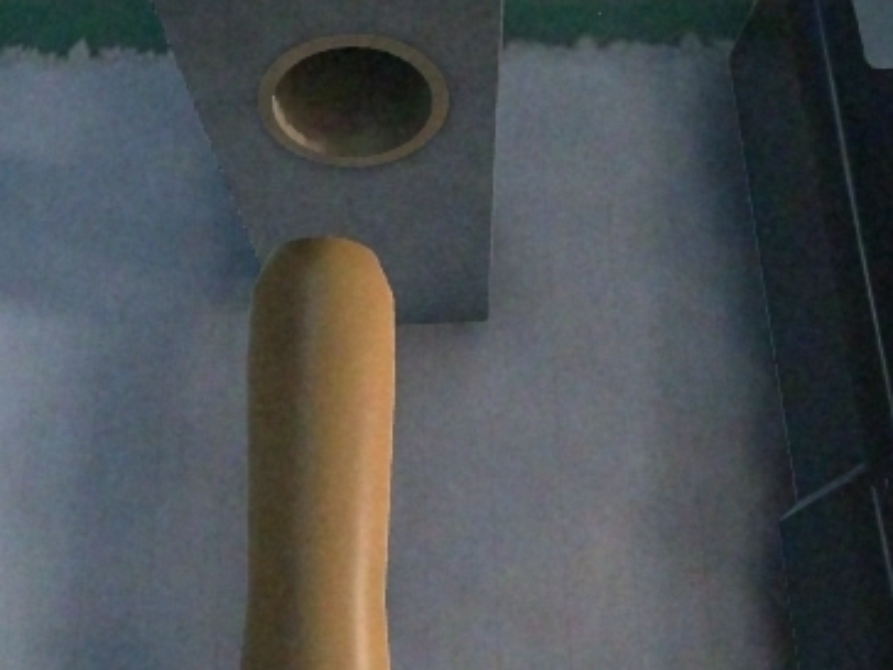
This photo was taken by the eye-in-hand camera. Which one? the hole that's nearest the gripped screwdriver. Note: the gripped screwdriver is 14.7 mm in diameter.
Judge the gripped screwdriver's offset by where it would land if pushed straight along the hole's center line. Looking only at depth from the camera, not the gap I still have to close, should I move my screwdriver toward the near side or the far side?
Toward the near side.
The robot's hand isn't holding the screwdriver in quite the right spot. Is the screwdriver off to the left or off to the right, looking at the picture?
It's off to the left.
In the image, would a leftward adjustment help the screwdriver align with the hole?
No
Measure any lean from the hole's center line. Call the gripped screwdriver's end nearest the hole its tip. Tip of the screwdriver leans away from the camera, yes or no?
No
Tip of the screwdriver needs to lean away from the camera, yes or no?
Yes
